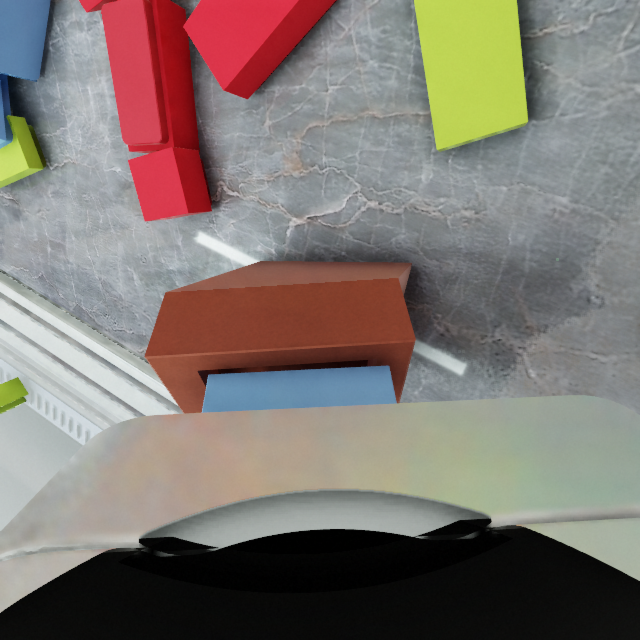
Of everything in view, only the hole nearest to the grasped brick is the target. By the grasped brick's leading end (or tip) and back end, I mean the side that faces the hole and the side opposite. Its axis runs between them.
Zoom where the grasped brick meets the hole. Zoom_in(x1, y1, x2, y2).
zoom_in(130, 170, 460, 500)
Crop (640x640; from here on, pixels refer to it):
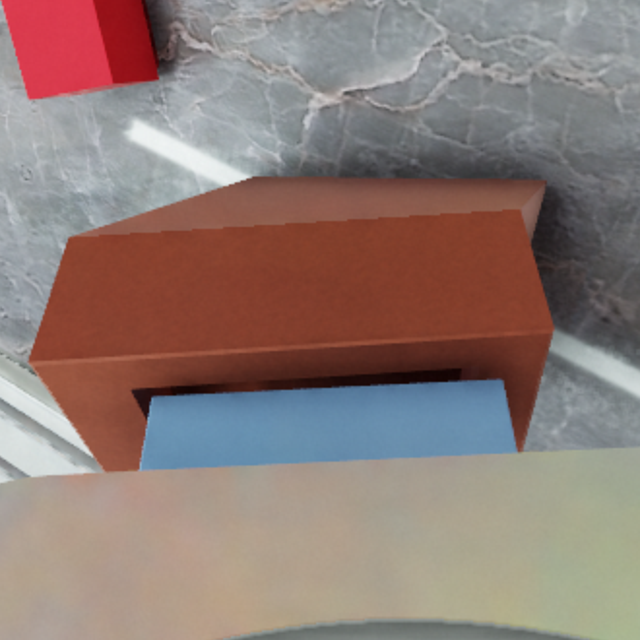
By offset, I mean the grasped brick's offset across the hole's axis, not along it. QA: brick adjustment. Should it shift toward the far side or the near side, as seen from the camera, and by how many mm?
Far side, 1.9 mm
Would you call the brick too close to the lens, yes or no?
Yes
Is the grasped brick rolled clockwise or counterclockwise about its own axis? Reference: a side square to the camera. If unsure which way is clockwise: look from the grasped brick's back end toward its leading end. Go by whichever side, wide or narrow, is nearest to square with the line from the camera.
counterclockwise
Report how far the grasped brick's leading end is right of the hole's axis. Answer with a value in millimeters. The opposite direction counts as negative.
3.8
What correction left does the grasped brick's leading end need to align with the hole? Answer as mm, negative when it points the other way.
3.8
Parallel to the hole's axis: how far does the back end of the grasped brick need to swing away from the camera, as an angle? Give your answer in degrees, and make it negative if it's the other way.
-1
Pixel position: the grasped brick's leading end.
[332, 430]
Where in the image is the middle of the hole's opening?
[313, 423]
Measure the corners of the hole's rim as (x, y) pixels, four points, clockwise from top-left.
[130, 389], [479, 367], [467, 452], [173, 471]
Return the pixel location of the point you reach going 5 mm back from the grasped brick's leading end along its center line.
[332, 453]
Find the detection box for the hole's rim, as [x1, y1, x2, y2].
[130, 367, 479, 471]
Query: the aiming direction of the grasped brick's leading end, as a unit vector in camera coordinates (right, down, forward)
[-0.05, -0.76, 0.64]
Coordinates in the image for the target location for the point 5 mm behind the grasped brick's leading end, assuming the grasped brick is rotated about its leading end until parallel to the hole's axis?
[332, 452]
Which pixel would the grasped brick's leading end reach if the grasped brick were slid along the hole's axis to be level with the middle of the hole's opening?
[332, 418]
